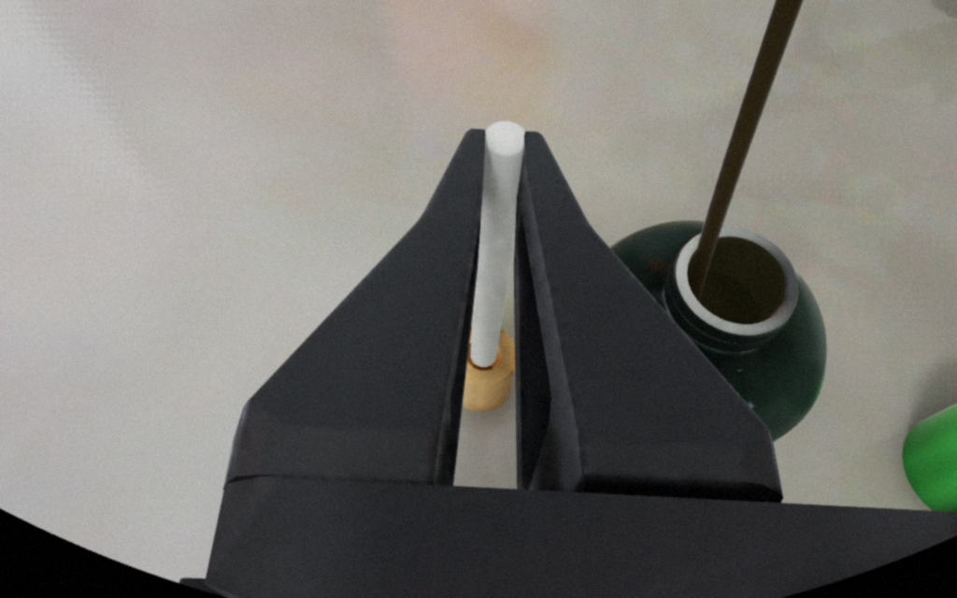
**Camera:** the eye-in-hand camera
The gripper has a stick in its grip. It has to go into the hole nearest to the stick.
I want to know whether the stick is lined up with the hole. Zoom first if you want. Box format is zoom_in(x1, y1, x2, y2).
zoom_in(410, 290, 510, 390)
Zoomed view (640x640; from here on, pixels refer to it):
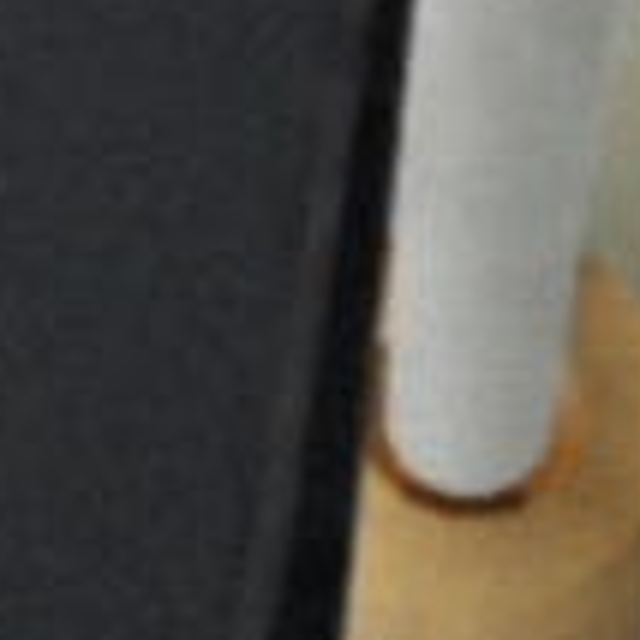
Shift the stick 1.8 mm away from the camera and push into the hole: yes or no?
Yes. It's already straight, so go ahead.
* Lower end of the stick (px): (468, 424)
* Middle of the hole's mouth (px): (469, 410)
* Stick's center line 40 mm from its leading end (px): (506, 53)
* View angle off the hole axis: 22.0°
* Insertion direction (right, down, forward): [-0.02, 0.44, 0.90]
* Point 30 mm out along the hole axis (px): (489, 146)
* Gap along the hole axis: 2.7 mm
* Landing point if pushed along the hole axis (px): (466, 445)
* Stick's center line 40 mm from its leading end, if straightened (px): (495, 51)
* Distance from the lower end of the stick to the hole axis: 1.8 mm
